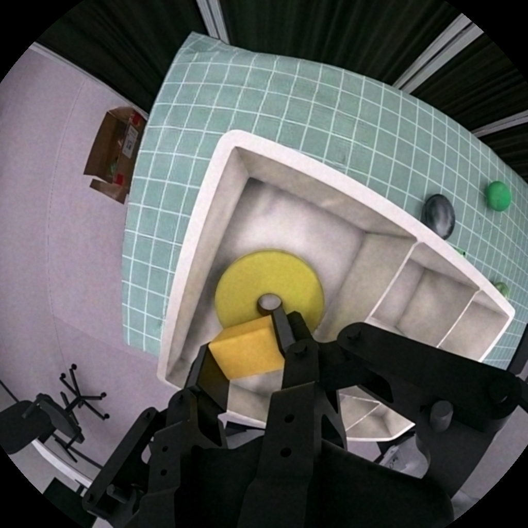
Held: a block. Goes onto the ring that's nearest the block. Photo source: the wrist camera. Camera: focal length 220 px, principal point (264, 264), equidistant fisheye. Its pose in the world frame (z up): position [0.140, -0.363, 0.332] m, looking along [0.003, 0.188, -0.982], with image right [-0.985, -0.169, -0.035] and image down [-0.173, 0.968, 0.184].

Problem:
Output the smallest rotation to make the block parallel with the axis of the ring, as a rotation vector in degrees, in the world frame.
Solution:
[-3, -10, 0]
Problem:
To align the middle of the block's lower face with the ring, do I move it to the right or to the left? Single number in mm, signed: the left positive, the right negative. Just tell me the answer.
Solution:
-6.4
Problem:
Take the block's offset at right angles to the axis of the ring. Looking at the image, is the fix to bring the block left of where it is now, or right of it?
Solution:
The fix is to bring it right.
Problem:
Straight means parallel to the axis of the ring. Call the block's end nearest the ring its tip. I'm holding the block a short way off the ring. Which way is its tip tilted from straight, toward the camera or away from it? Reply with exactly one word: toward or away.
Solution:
away
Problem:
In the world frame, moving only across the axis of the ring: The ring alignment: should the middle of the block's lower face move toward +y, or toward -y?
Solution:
-y
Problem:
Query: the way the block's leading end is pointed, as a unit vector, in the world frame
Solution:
[-0.17, 0.04, -0.98]
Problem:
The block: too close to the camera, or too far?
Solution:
Too far
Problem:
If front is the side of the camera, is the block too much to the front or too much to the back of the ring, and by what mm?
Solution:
Too much to the back, 19.6 mm.
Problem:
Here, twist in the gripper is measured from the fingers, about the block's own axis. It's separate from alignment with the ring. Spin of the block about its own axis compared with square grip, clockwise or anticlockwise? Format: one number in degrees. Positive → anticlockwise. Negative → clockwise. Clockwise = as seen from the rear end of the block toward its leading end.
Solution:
-6.5
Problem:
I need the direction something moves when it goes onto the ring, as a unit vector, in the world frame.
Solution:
[0.00, 0.00, -1.00]
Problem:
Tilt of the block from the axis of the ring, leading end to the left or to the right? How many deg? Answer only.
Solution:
9.4 degrees right
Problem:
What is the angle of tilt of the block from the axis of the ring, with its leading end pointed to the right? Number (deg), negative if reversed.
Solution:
+9.4
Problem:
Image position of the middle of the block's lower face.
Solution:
(255, 339)
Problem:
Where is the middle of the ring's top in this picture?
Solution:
(269, 307)
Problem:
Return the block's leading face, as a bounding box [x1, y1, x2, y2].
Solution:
[221, 312, 290, 361]
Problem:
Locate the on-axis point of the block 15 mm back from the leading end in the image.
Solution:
(249, 350)
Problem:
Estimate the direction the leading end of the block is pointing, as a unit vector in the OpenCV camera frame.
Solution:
[0.19, -0.11, 0.98]
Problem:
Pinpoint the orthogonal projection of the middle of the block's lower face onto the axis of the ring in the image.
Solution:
(269, 310)
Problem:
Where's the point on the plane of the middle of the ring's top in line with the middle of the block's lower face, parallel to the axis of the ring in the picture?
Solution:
(255, 336)
